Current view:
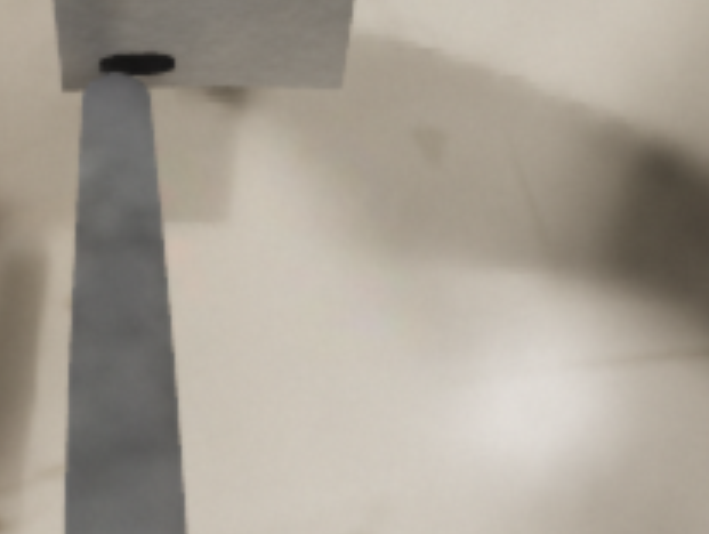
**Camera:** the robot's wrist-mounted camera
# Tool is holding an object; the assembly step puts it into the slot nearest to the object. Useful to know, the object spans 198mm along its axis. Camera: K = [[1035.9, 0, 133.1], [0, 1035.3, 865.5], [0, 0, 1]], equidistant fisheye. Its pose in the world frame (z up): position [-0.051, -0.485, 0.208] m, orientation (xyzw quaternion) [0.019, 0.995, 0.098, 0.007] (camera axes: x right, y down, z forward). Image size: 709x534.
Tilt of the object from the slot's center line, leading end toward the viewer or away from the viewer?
toward
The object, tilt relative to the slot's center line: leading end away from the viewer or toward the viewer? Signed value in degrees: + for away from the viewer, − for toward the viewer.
-2
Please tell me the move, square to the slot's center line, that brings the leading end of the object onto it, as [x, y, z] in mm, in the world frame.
[-3.7, -1.1, 2.5]
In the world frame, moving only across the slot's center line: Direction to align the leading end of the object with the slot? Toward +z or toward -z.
+z
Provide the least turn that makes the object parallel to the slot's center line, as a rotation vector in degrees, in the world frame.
[2, 0, 0]
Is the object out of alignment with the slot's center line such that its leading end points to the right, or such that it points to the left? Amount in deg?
0°
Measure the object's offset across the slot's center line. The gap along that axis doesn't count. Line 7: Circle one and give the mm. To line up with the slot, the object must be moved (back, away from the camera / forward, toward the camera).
Forward, toward the camera, 2.7 mm
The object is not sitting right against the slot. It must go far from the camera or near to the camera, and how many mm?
Near to the camera, by 2.7 mm.
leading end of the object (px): (115, 80)
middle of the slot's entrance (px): (137, 64)
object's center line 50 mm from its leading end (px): (120, 273)
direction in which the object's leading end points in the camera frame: [-0.02, -0.98, 0.19]
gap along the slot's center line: 1.0 mm
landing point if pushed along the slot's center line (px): (115, 77)
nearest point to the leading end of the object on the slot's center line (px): (137, 67)
